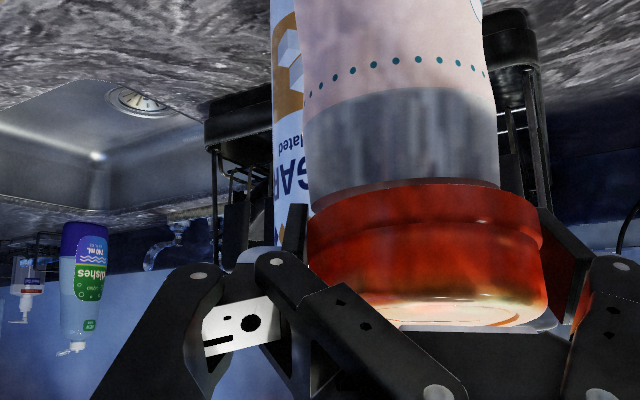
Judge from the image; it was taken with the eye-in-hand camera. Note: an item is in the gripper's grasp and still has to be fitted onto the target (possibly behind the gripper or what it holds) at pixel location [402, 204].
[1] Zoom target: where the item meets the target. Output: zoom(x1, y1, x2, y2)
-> zoom(230, 50, 580, 400)
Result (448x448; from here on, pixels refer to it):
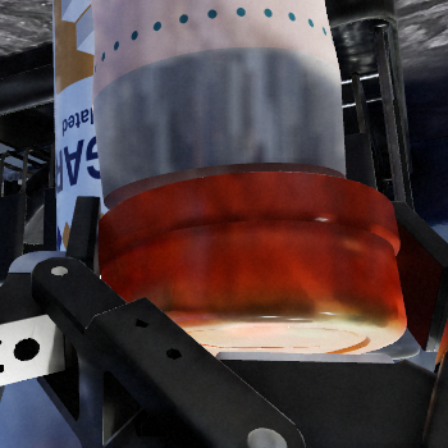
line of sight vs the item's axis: 70.2°
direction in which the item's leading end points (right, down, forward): [0.00, -0.91, 0.41]
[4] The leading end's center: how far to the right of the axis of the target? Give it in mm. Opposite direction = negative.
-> 3.7
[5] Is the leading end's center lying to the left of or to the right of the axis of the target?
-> right
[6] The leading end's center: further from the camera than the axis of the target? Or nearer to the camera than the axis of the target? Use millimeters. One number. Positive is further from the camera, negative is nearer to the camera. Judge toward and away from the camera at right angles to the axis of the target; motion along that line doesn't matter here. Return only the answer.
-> 4.4
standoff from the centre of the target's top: 8.4 mm
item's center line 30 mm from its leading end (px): (248, 345)
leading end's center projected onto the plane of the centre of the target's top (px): (235, 199)
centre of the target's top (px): (221, 197)
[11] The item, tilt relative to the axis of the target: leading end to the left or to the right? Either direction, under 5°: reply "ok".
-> ok
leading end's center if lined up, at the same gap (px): (223, 229)
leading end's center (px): (238, 230)
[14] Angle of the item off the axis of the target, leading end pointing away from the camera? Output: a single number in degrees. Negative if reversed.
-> 10.9
